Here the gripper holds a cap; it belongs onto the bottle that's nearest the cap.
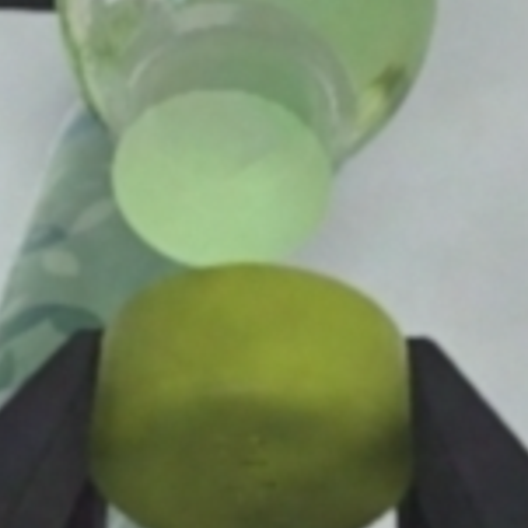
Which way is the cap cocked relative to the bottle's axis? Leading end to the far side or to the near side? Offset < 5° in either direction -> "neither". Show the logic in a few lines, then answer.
Leading end at [254, 369]
10 mm back along its center line: [250, 451]
If it were straight, that would be at [249, 443]
The difference has a component of 8.6 px to the far side
At about 7.14 px/mm, that's 8.6 / 7.14 = 1.2 mm
Its rear end leans asin(1.2 / 10) = 7° that way, so its leading end points to the near side
=> near side

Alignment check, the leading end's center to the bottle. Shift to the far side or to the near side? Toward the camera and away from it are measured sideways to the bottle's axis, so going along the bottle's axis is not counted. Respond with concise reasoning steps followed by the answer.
Leading end at [254, 369], bottle at [221, 185]
Gap along the axis ≈ 27.2 mm
Pushed straight on, it lands at [264, 209]
Its miss has a component of 20.3 px to the far side
Scale that way ≈ 6.95 px/mm
Offset = 20.3 / 6.95 = 2.9 mm
=> near side

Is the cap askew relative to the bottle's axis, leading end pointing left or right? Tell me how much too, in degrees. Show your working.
Leading end at [254, 369]
10 mm back along its center line: [250, 451]
If it were straight, that would be at [249, 443]
The difference has a component of 2.0 px right
At about 10.94 px/mm, that's 2.0 / 10.94 = 0.2 mm
Its rear end leans asin(0.2 / 10) = 1° that way, so its leading end points left
=> left, 1°
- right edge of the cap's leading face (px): [406, 377]
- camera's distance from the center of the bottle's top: 13.1 cm
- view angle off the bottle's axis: 35°
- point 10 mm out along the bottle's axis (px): [215, 236]
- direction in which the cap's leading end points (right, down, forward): [0.03, -0.53, 0.85]
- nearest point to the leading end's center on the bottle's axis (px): [202, 342]
